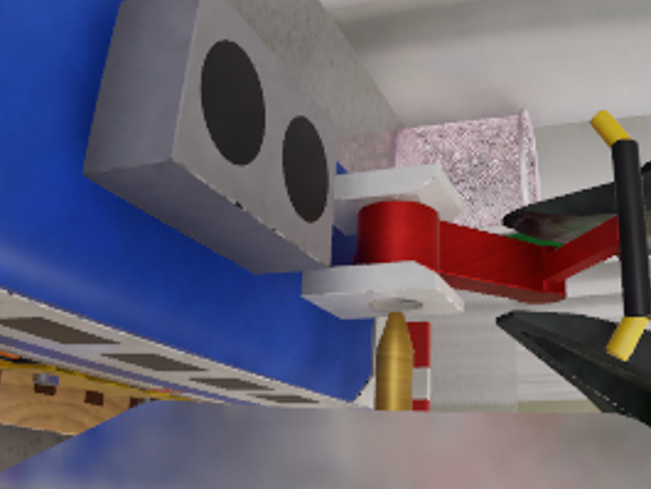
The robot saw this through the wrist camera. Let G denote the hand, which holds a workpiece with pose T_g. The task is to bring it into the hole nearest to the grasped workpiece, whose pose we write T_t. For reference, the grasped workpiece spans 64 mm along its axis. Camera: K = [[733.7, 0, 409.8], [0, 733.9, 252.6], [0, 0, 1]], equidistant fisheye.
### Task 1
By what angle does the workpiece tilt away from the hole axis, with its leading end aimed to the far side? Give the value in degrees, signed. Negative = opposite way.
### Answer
-2

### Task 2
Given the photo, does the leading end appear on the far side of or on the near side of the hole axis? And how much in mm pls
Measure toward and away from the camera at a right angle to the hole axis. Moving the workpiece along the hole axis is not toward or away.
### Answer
Hard to tell from this view: somewhere between 2 mm to the near side and 8 mm to the far side. A closer look or another angle would help.

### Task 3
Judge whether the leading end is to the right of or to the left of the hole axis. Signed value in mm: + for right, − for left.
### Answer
0
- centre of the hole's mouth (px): [396, 304]
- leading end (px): [396, 313]
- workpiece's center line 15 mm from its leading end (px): [393, 382]
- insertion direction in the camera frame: [0.04, -0.95, 0.30]
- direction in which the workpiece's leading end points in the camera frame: [0.03, -0.96, 0.27]
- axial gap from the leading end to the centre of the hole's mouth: 1 mm
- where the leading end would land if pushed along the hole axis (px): [396, 308]
